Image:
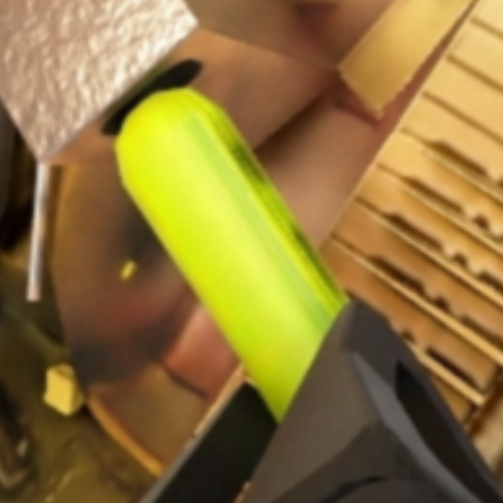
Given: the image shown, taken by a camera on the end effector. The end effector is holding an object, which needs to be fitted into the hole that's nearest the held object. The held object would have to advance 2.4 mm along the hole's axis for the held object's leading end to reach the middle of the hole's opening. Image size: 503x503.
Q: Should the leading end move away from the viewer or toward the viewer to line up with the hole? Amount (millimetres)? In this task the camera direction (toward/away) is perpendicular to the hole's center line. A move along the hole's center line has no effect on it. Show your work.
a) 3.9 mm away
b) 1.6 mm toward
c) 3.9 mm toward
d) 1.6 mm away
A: Leading end at (147, 107), hole at (152, 98)
Gap along the axis ≈ 2.4 mm
Pushed straight in, it lands at (141, 97)
Its miss has a component of 6.6 px toward the viewer
Scale that way ≈ 1.71 px/mm
Offset = 6.6 / 1.71 = 3.9 mm
So: a

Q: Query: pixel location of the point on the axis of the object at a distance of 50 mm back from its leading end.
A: (291, 324)

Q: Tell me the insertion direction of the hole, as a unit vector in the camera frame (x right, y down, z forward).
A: [-0.55, -0.76, 0.35]

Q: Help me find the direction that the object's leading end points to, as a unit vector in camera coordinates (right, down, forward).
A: [-0.55, -0.74, 0.38]

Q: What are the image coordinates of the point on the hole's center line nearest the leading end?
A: (158, 107)
